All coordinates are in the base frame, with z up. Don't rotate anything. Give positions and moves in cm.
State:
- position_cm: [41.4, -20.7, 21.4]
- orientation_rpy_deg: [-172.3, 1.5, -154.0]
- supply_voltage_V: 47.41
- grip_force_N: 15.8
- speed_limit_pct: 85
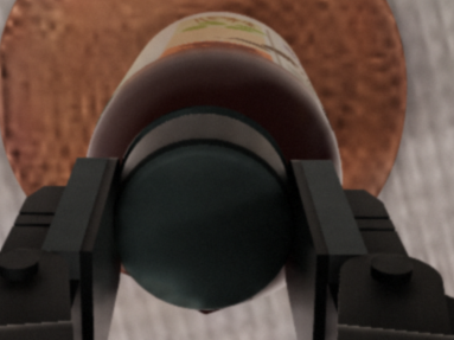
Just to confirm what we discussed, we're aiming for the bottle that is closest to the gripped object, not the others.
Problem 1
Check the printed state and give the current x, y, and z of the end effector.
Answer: [41.4, -20.7, 21.4]
